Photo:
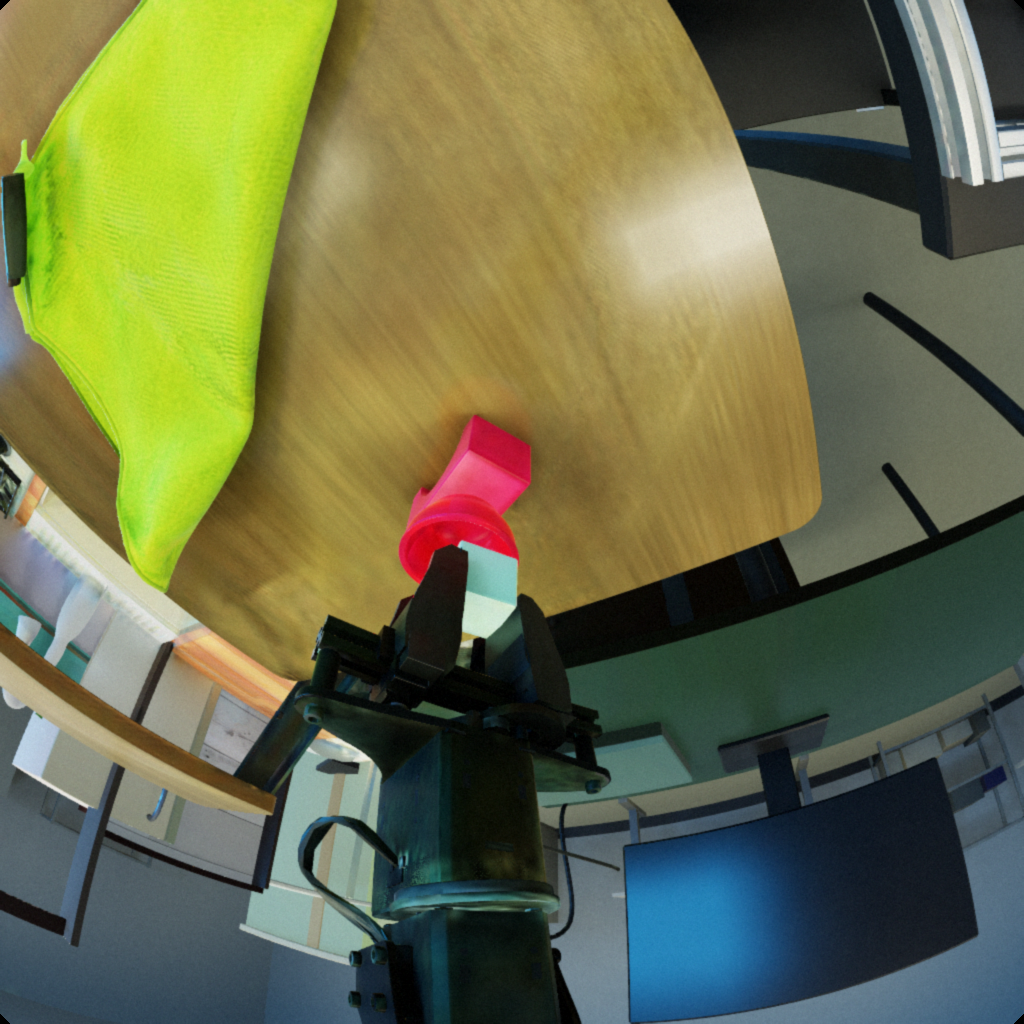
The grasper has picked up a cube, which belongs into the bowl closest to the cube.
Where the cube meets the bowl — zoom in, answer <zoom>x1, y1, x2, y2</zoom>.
<zoom>350, 460, 600, 710</zoom>
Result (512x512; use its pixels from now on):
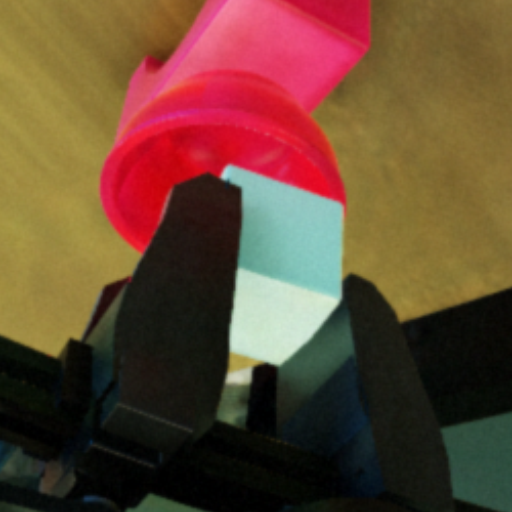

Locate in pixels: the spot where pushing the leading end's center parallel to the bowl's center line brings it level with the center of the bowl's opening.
(263, 210)

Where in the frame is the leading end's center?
(262, 220)

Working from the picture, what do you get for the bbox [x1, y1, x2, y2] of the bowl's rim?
[112, 125, 333, 274]

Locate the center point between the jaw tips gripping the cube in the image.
(251, 284)

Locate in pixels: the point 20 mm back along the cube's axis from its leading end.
(254, 304)

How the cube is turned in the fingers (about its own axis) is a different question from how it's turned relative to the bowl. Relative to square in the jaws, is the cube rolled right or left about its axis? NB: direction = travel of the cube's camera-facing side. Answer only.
left

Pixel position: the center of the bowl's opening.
(221, 206)

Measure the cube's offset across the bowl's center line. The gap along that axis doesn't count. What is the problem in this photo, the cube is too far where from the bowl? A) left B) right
B

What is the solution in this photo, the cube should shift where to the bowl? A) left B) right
A

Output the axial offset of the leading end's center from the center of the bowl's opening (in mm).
2.5 mm

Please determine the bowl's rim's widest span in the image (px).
222 px

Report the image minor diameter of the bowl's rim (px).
147 px

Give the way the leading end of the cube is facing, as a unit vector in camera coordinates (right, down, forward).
[0.02, -0.66, 0.75]
